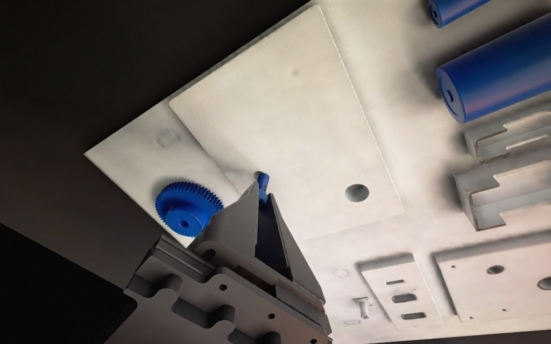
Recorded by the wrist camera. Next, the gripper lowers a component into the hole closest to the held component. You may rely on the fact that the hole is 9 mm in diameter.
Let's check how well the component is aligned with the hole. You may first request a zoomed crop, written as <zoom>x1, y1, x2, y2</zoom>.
<zoom>200, 130, 300, 230</zoom>
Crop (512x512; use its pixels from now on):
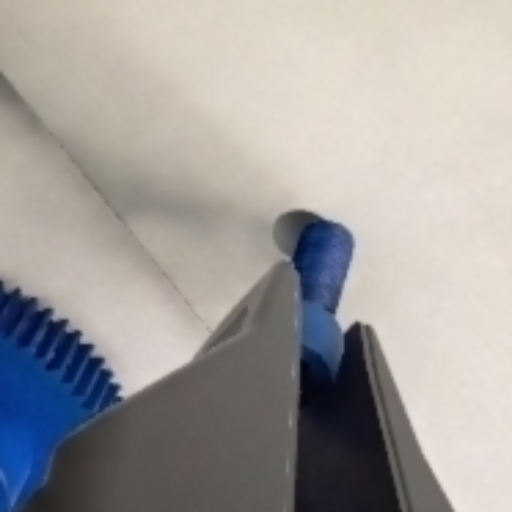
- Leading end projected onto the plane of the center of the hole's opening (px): (327,241)
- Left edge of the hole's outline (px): (272,226)
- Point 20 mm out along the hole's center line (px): (272,324)
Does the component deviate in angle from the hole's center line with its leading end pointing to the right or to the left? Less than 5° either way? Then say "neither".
neither
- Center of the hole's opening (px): (302,236)
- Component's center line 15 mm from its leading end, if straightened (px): (306,307)
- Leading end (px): (327,242)
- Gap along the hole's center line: 0.2 mm
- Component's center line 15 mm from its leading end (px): (305,309)
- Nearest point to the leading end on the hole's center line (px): (302,237)
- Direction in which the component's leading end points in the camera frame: [0.16, -0.59, 0.79]
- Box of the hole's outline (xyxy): [272, 210, 333, 261]
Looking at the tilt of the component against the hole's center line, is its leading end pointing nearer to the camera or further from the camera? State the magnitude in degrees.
Nearer, 1°
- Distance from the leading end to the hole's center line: 3.6 mm
